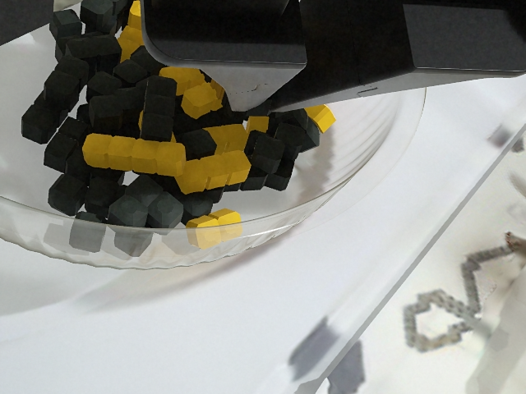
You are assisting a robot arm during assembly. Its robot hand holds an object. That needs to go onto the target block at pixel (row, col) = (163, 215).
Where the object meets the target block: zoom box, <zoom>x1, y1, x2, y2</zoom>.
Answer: <zoom>100, 40, 290, 230</zoom>
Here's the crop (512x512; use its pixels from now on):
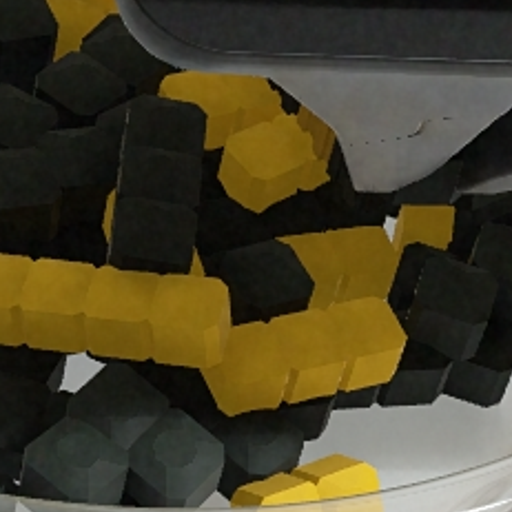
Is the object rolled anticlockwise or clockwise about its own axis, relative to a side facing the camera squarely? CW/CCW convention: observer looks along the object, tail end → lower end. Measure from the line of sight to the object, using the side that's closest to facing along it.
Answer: Anticlockwise
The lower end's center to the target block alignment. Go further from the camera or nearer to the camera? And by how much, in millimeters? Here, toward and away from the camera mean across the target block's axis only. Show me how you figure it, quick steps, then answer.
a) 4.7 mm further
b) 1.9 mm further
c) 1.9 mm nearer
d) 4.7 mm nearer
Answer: Lower end at [413, 173], target block at [311, 333]
Gap along the axis ≈ 22.1 mm
Pushed straight on, it lands at [366, 316]
Its miss has a component of 32.6 px further from the camera
Scale that way ≈ 6.97 px/mm
Offset = 32.6 / 6.97 = 4.7 mm
Final answer: d
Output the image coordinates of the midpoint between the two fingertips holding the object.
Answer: [407, 156]
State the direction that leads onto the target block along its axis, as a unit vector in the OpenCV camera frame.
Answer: [-0.24, 0.61, 0.76]
